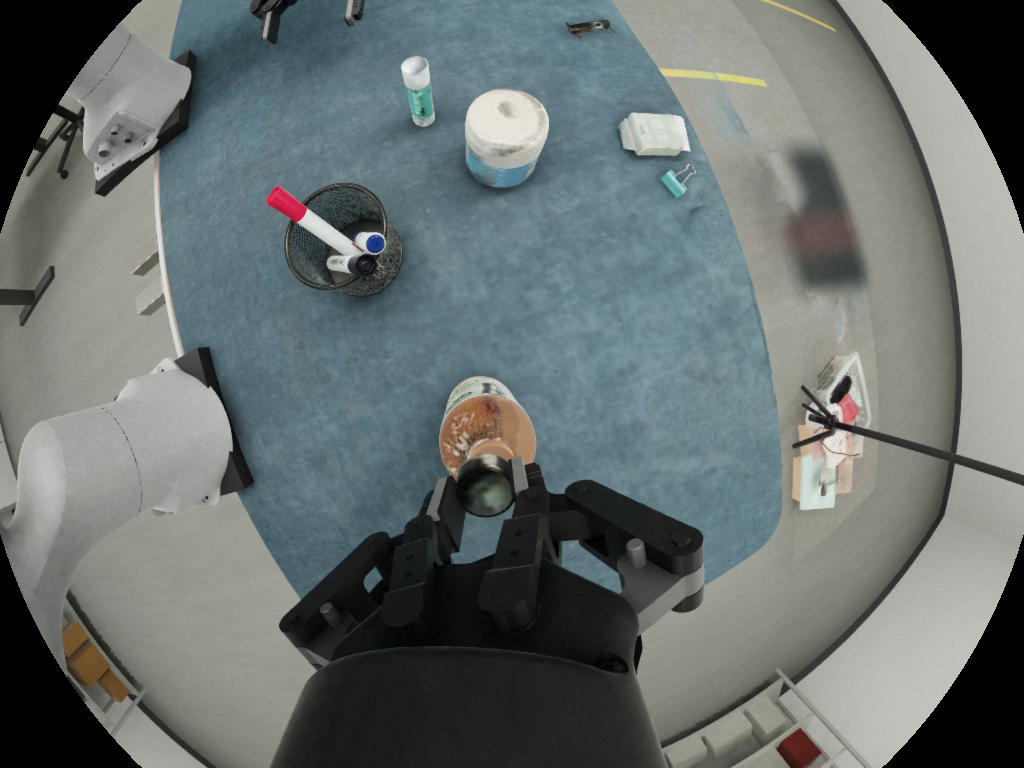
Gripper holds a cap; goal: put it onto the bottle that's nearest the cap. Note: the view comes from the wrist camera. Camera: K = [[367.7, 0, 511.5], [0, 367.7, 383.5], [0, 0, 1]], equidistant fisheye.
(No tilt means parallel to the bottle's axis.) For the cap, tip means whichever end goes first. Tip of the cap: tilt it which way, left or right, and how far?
4° to the left

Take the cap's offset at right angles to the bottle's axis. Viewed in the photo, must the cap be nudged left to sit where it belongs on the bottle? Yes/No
No

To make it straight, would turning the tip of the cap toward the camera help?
No

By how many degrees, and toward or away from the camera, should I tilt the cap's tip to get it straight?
8 degrees, away from the camera.
